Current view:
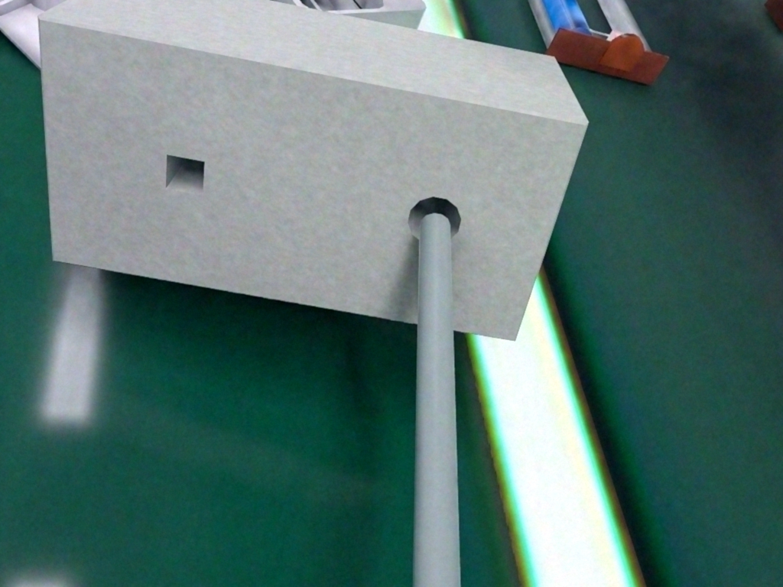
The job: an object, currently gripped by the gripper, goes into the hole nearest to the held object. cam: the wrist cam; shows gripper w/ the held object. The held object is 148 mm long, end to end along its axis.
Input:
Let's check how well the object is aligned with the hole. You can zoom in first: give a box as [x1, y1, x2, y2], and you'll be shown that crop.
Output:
[340, 170, 510, 340]
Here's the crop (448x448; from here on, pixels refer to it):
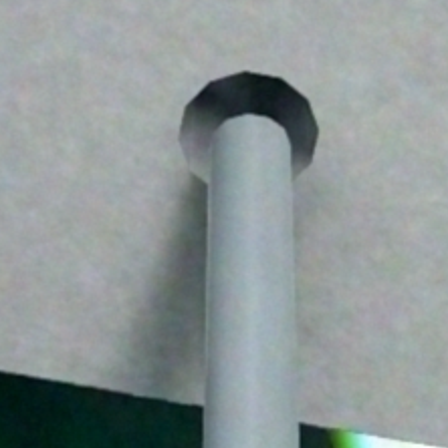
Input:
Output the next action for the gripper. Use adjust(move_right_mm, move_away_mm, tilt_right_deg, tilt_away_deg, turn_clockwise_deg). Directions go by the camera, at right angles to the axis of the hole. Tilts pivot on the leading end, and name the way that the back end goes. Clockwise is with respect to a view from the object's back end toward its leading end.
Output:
adjust(-0.1, -0.1, 1, -11, 0)
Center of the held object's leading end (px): [249, 146]
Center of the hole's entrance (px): [248, 135]
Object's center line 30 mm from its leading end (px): [250, 392]
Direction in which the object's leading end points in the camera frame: [0.04, -0.69, 0.73]
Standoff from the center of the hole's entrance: 2 mm
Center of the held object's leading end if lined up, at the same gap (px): [248, 146]
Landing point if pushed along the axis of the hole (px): [249, 135]
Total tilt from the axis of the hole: 11°
